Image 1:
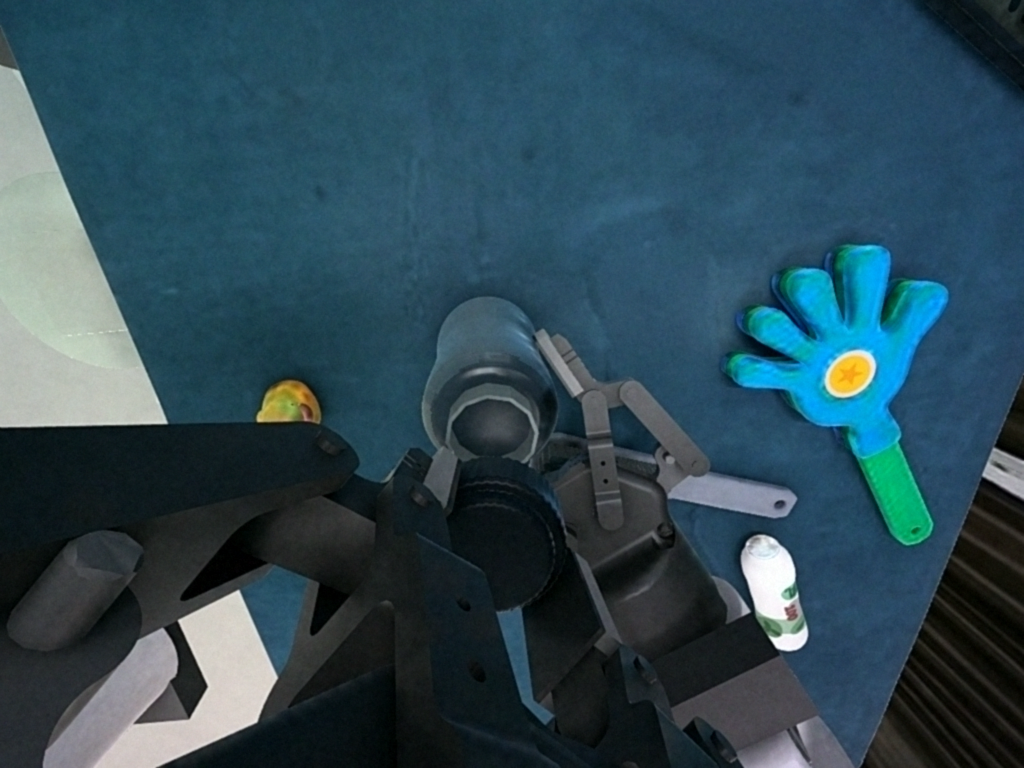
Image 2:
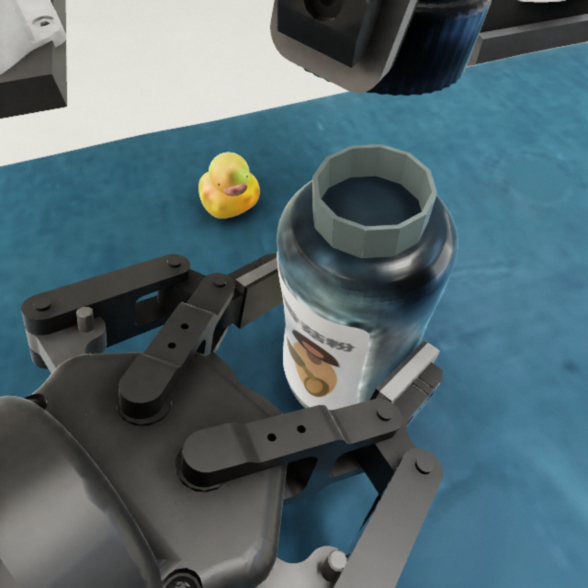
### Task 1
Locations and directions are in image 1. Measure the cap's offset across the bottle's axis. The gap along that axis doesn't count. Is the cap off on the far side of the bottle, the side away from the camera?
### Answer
Yes
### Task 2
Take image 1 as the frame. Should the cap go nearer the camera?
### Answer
Yes
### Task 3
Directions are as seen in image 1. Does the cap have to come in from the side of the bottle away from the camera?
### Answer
Yes
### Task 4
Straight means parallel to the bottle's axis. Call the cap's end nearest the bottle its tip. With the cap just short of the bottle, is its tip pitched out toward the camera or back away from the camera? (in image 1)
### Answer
Back away from the camera
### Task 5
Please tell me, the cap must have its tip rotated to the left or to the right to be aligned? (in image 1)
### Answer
To the left.
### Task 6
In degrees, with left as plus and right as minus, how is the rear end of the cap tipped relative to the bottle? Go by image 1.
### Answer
+5°
